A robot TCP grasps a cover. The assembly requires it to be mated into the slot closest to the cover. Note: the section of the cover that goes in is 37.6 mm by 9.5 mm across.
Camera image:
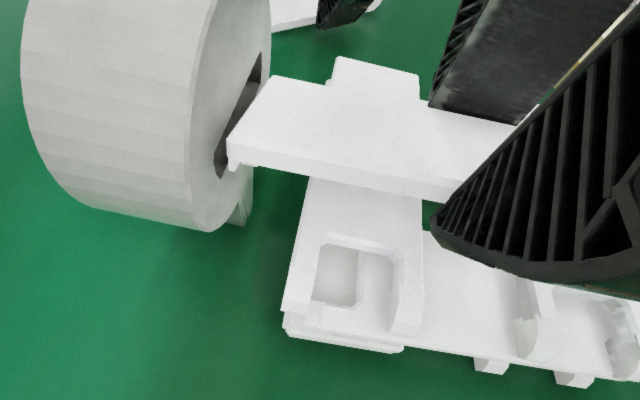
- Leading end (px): (251, 116)
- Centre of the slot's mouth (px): (241, 111)
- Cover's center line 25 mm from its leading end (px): (349, 136)
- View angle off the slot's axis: 75.8°
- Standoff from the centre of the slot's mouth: 2.7 mm
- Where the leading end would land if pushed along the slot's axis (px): (240, 113)
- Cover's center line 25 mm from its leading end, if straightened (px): (348, 138)
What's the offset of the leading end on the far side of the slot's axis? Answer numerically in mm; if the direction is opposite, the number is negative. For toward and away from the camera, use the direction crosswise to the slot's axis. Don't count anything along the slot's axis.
-0.7
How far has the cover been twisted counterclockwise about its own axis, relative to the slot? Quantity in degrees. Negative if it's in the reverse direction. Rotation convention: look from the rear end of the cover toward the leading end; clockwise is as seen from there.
-18.0
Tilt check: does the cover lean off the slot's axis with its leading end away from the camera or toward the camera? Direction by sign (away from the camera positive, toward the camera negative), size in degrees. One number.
1.3
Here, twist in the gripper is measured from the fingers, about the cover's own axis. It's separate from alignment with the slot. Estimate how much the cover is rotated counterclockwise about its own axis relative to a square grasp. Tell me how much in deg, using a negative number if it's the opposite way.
-19.6
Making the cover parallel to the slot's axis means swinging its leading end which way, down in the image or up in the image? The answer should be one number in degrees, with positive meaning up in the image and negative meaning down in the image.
1.4
